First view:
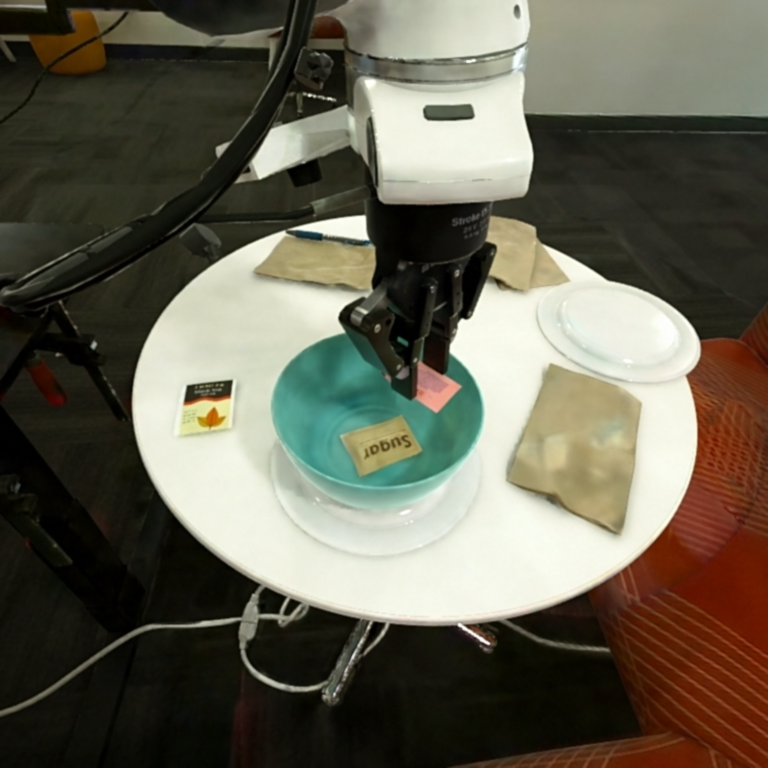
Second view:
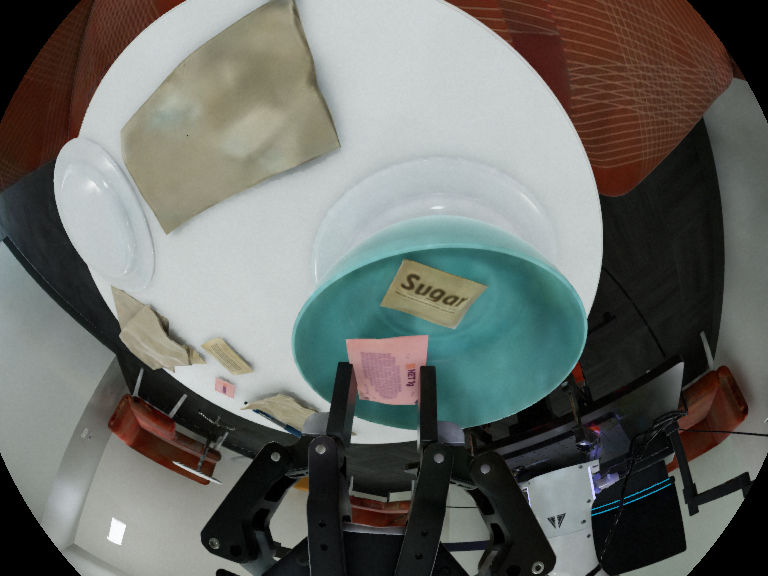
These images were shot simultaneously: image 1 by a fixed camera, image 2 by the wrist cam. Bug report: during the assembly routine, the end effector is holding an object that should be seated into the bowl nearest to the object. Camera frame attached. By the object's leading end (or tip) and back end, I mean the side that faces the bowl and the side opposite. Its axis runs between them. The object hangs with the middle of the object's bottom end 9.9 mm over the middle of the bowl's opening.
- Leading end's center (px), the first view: (420, 384)
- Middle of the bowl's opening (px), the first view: (378, 397)
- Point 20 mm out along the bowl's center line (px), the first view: (379, 380)
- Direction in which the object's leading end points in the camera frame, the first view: [-0.03, 0.69, 0.72]
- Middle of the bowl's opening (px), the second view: (441, 375)
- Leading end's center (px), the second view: (392, 369)
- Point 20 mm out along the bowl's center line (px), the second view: (443, 407)
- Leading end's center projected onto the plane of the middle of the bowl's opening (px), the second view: (393, 353)
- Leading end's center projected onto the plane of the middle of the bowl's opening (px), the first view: (419, 393)
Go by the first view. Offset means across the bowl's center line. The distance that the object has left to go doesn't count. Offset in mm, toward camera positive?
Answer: -8.5 mm
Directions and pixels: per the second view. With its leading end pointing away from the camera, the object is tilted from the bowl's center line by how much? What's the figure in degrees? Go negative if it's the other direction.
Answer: -1
